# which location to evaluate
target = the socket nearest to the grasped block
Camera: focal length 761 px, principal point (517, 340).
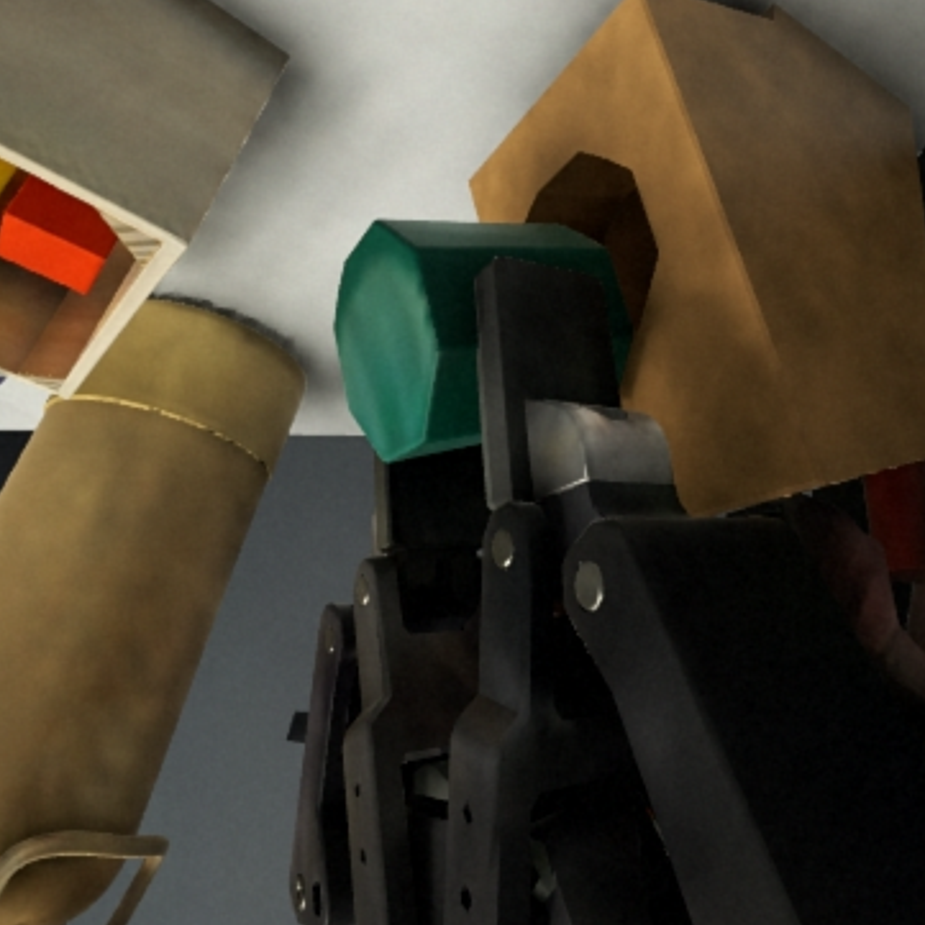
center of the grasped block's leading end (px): (564, 328)
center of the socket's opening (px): (579, 258)
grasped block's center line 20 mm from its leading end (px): (479, 334)
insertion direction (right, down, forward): [0.83, -0.05, 0.56]
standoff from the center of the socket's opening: 3.3 mm
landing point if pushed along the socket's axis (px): (577, 328)
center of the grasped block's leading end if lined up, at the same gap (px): (566, 258)
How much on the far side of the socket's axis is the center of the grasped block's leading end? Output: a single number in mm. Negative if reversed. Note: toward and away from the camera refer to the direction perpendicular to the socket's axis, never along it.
+1.1
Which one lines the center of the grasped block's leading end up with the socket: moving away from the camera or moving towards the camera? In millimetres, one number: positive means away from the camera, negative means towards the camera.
-1.1
